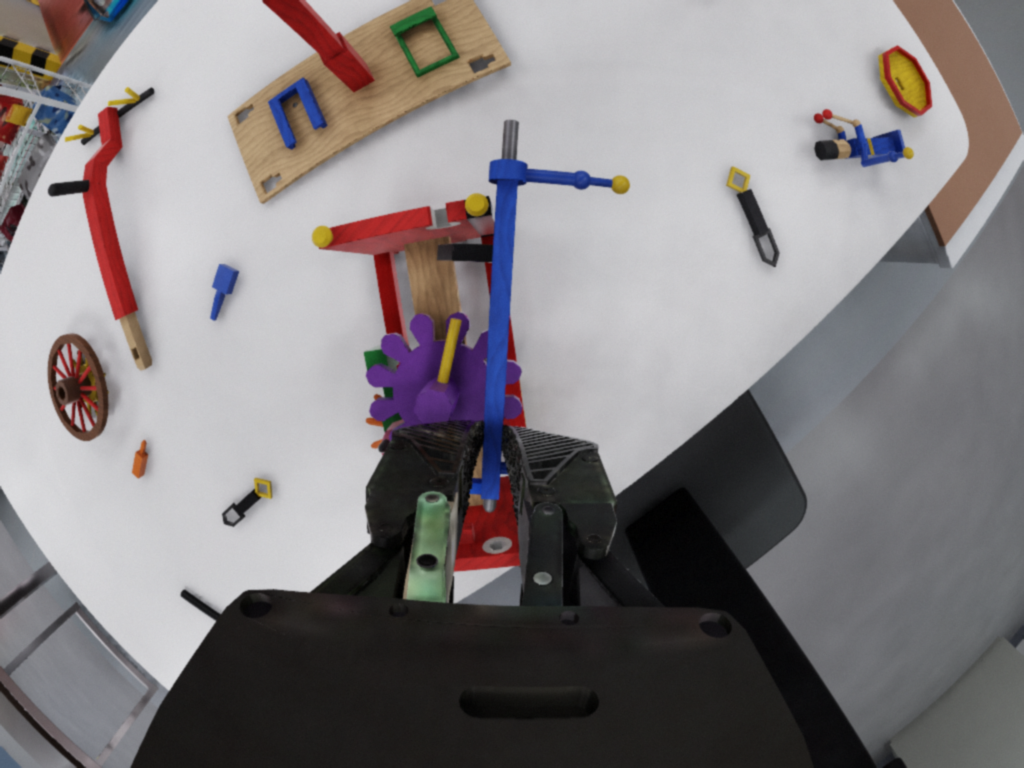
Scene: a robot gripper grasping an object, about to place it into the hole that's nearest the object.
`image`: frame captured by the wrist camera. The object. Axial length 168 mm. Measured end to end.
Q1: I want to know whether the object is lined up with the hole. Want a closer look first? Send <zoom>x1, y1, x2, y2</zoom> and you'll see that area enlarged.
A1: <zoom>390, 430, 560, 600</zoom>
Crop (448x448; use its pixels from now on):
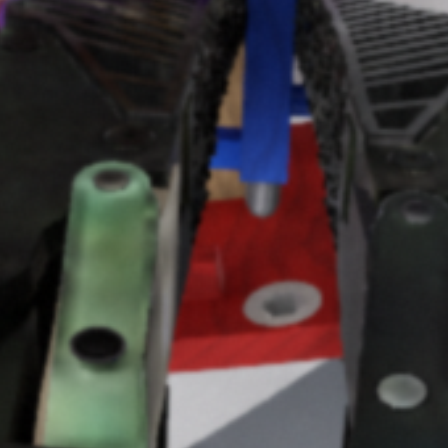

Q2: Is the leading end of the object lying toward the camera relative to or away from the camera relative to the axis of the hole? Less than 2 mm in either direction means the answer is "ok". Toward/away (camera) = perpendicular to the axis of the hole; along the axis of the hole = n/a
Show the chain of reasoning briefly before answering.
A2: Leading end at (262, 212), hole at (282, 304)
Gap along the axis ≈ 25.7 mm
Pushed straight in, it lands at (284, 330)
Its miss has a component of 25.7 px toward the camera
Scale that way ≈ 2.99 px/mm
Offset = 25.7 / 2.99 = 8.6 mm
=> toward

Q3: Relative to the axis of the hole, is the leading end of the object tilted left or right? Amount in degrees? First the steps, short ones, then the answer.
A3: Leading end at (262, 212)
30 mm back along its center line: (269, 55)
If it were straight, that would be at (233, 55)
The difference has a component of 35.8 px right
At about 6.1 px/mm, that's 35.8 / 6.1 = 5.9 mm
Its back end leans asin(5.9 / 30) = 11° that way, so its leading end points left
=> left, 11 degrees

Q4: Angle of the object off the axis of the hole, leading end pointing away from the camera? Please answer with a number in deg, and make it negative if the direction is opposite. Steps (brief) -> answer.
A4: If it were straight, the object would be seen about 61° from end-on
It's seen about 59° from end-on
Its back end leans 61 - 59 = 2° toward the camera, so its leading end points away from the camera
=> +2

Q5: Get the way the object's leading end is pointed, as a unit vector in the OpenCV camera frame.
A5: [-0.06, 0.97, 0.25]
